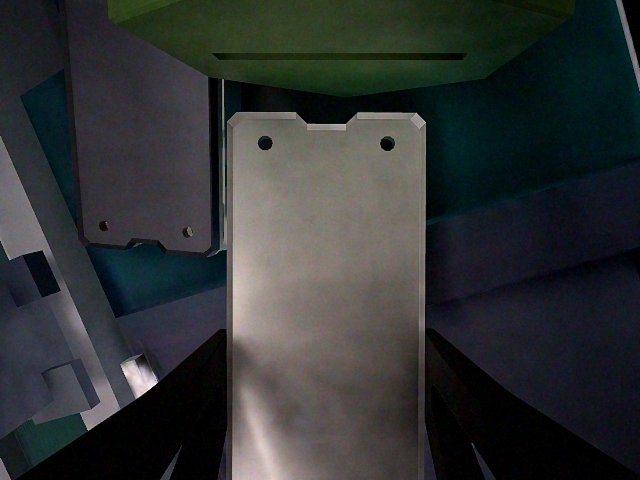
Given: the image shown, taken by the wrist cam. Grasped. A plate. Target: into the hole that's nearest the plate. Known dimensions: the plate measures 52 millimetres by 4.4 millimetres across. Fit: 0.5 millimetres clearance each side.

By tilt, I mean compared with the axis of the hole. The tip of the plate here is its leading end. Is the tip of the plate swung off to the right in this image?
No.
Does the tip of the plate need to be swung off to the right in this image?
Yes.
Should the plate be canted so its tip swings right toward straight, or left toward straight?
Right
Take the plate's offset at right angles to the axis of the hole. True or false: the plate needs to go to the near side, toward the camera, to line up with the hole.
True
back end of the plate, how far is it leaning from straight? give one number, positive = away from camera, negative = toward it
-11°
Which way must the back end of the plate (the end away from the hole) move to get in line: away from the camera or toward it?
Away from the camera
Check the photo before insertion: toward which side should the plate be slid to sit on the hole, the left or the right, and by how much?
The right, 1.9 mm
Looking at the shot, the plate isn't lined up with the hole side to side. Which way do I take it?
Right
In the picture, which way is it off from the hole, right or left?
left
